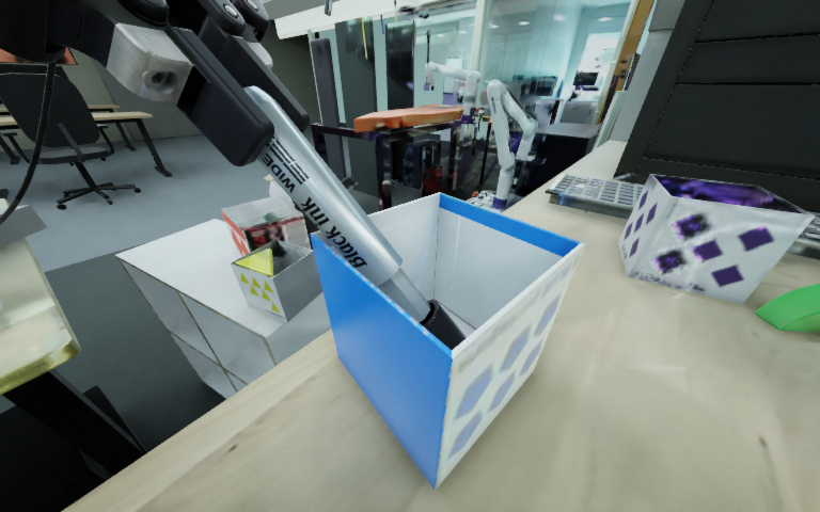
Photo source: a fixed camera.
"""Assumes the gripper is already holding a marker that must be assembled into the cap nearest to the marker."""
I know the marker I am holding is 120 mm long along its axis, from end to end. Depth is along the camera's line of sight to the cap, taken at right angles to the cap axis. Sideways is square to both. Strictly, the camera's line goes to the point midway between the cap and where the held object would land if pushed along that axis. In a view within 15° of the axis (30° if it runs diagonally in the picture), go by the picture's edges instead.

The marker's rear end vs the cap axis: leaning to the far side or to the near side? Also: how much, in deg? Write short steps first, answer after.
If it were straight, the marker would be seen about 61° from end-on
It's seen about 61° from end-on
Its rear end leans 61 - 61 = 0°
Answer: 0°

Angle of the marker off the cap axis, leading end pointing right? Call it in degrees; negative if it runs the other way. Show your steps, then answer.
Leading end at (418,314)
50 mm back along its center line: (356,241)
If it were straight, that would be at (354,243)
The difference has a component of 2.8 px right
At about 2.15 px/mm, that's 2.8 / 2.15 = 1.3 mm
Its rear end leans asin(1.3 / 50) = 1° that way, so its leading end points left
Answer: -1
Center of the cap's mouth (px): (421,315)
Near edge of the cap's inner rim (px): (427,321)
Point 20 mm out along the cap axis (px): (398,289)
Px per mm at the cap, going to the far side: 0.9
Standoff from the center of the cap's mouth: 2.5 mm
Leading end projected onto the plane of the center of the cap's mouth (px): (420,317)
